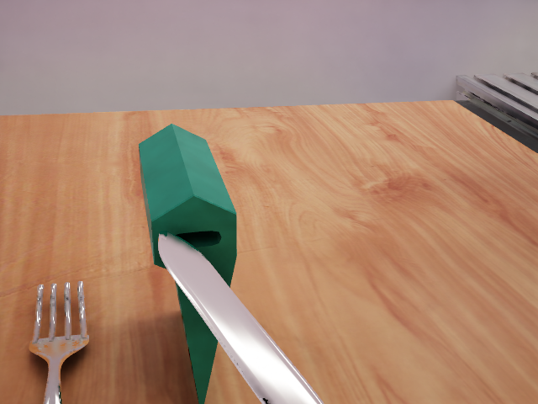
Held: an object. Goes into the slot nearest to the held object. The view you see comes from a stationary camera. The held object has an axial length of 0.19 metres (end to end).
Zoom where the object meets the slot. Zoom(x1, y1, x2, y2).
zoom(70, 140, 270, 340)
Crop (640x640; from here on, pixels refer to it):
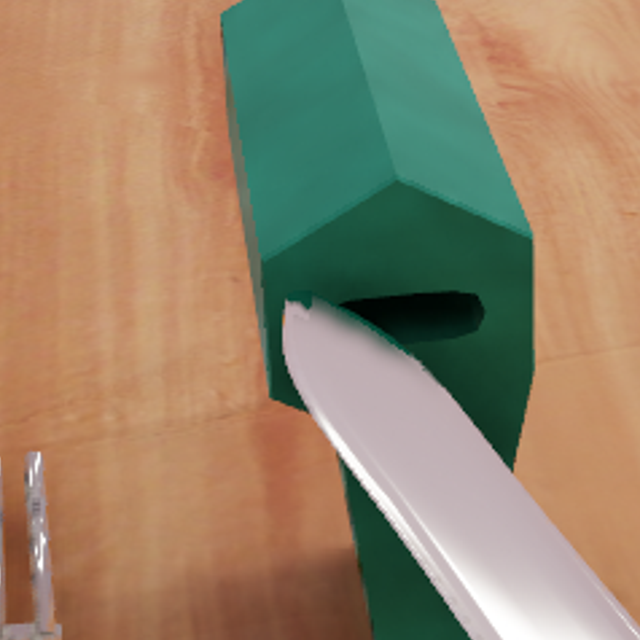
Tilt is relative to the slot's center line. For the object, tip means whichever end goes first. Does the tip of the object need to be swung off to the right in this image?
Yes.
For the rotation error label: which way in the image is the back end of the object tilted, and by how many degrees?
Right, 16°
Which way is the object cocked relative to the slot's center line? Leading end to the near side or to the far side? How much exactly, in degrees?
11° to the near side
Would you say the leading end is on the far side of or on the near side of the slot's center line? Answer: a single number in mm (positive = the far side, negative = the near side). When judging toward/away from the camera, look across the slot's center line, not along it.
-6
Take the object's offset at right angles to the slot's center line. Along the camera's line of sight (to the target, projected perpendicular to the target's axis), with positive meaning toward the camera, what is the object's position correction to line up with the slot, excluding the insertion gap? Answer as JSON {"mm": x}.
{"mm": -6}
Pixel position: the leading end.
(297,295)
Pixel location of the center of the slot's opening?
(402,319)
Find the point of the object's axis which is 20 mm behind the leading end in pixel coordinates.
(395,424)
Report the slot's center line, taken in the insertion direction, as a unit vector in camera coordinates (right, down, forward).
[-0.22, -0.41, 0.88]
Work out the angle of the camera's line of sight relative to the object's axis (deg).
40
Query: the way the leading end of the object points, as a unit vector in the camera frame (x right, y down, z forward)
[-0.50, -0.48, 0.72]
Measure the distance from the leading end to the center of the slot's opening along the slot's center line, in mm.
2
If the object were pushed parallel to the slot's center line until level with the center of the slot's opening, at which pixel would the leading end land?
(295,285)
